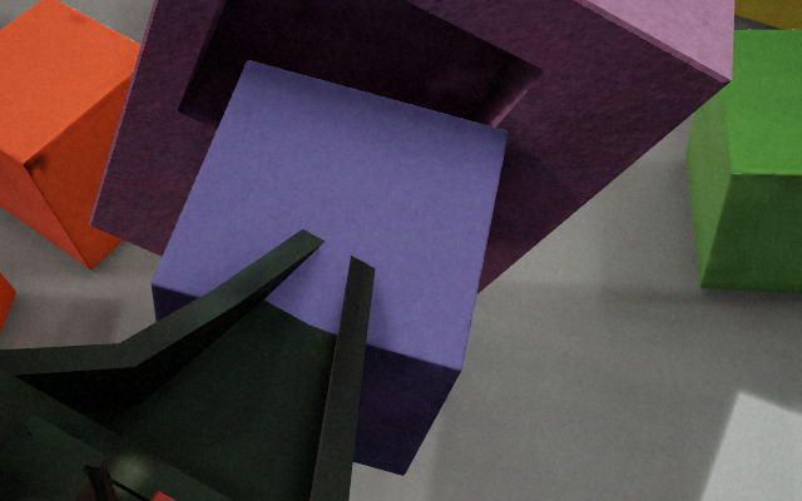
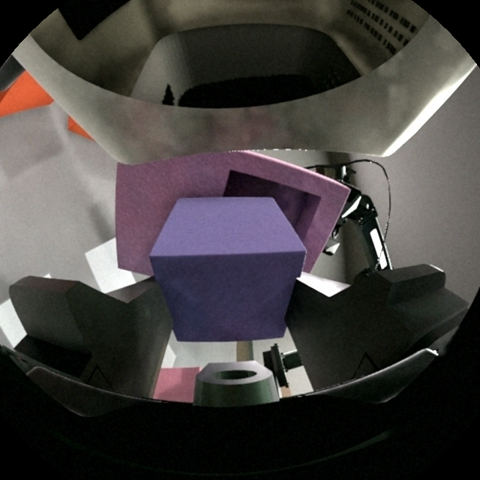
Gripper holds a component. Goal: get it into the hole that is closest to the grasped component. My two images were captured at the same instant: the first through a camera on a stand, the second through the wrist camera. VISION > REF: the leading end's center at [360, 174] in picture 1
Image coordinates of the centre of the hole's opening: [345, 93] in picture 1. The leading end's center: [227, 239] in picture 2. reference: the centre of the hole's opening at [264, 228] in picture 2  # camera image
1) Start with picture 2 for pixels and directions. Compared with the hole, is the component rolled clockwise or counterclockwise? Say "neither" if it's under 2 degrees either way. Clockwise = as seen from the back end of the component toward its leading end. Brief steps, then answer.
Across its leading end, its midline runs from [183, 240] to [270, 238]
Matched to the hole, that would run from [183, 230] to [268, 247]
So it's rolled about 14° counterclockwise
Answer: Counterclockwise
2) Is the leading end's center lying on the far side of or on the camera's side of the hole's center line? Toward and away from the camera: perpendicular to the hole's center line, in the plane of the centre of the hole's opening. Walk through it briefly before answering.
Picture 2: leading end at [227, 239], hole at [264, 228]
Picture 1: leading end at [360, 174], hole at [345, 93]
Let g be the gap along the axis, d the offset away from picture 2's camera, and s the offset to the right in picture 2
s ≈ -26.3 mm
In picture 2 it looks -2.4 mm out along the axis: 0.48 g + 0.86 d + 0.18 s = -2.4
In picture 1 it looks 17.0 mm out along the axis: 0.75 g - 0.21 d - 0.63 s = 17.0
Solving: g = 1.2 mm, d = 2.1 mm
Answer: Far side
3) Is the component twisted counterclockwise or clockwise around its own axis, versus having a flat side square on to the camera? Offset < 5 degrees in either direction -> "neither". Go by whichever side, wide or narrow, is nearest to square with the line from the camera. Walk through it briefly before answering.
Across its leading end, its midline runs from [183, 240] to [270, 238]
Square to the camera, that would run from [183, 241] to [270, 237]
So it's rolled about 1° clockwise
Answer: neither
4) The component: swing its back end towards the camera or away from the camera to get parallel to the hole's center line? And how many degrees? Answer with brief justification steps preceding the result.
If it were straight, the component would be seen about 30° from end-on
It's seen about 30° from end-on
Its back end leans 30 - 30 = 0°
Answer: 0 degrees
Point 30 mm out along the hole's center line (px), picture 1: [307, 198]
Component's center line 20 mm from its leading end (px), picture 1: [339, 240]
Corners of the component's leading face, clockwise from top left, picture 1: [247, 53], [512, 131], [450, 271], [238, 210]
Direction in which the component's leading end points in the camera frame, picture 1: [0.22, -0.80, 0.56]
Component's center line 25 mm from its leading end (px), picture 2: [228, 261]
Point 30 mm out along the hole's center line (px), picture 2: [274, 252]
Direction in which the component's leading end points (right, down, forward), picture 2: [-0.07, -0.50, 0.86]
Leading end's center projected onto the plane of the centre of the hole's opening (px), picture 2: [227, 238]
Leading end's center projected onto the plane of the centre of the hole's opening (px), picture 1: [361, 171]
